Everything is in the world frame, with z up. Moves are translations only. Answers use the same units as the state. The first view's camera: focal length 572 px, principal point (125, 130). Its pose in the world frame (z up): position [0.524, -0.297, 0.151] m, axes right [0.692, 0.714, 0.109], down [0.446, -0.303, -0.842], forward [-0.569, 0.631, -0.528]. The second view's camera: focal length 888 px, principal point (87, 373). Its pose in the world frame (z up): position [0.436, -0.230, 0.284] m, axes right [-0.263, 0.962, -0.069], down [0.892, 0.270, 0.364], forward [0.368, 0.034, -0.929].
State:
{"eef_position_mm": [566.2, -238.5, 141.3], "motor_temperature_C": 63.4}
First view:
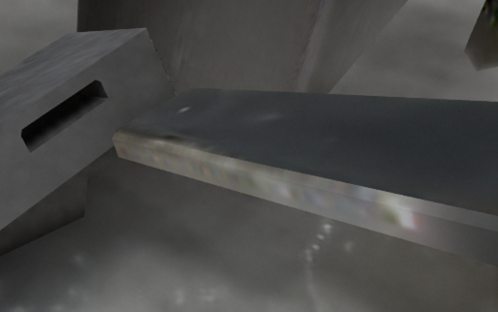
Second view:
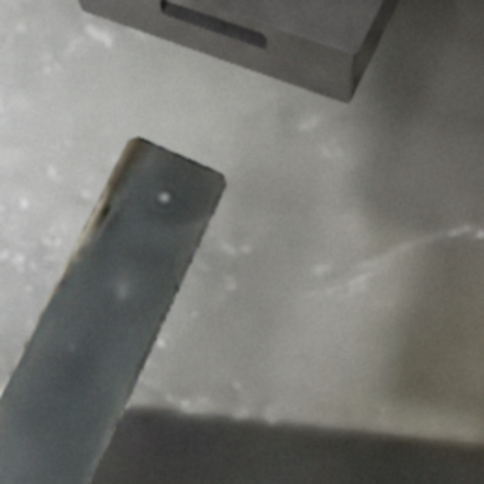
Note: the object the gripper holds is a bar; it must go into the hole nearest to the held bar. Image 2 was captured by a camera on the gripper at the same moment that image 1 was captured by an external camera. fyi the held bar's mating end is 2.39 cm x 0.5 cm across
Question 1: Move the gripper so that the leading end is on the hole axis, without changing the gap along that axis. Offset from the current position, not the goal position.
[-1.1, -6.1, -0.2]
